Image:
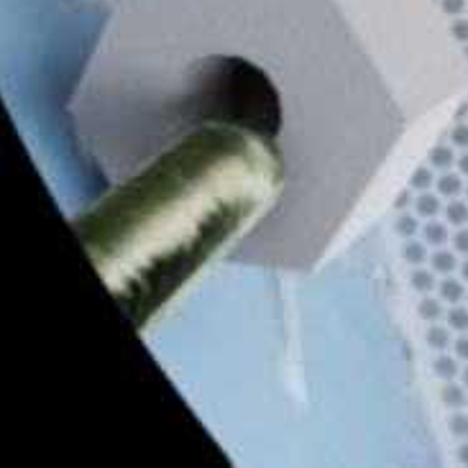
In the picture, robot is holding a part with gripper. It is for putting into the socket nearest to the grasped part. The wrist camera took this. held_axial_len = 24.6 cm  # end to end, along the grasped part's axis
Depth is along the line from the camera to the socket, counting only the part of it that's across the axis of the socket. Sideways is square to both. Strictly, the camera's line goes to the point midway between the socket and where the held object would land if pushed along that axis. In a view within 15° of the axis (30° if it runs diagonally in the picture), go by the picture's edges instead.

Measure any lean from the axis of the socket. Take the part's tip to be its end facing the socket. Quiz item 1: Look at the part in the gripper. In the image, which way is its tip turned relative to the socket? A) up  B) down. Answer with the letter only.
A
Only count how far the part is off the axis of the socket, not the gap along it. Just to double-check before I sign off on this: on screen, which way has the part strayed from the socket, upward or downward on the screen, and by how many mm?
Downward, 11 mm
